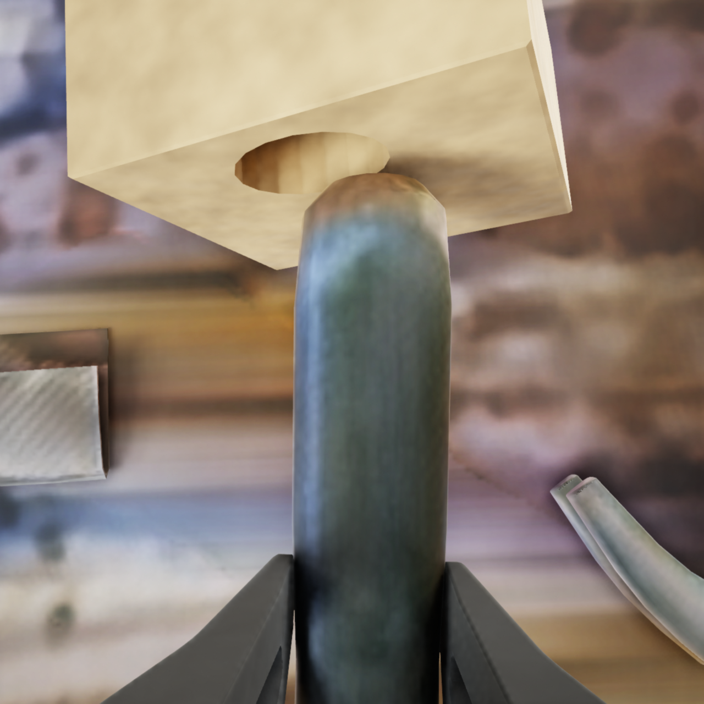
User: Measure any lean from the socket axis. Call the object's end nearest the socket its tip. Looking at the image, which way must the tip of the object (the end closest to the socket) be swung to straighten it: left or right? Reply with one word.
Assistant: left

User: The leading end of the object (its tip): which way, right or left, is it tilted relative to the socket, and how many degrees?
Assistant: Right, 6°

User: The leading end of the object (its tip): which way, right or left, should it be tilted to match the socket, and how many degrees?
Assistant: Left, 6°

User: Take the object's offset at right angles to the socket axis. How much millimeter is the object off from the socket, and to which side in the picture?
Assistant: 11.2 mm to the right

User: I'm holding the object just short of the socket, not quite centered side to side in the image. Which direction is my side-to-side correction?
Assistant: Leftward.

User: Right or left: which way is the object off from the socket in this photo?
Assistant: It's off to the right.
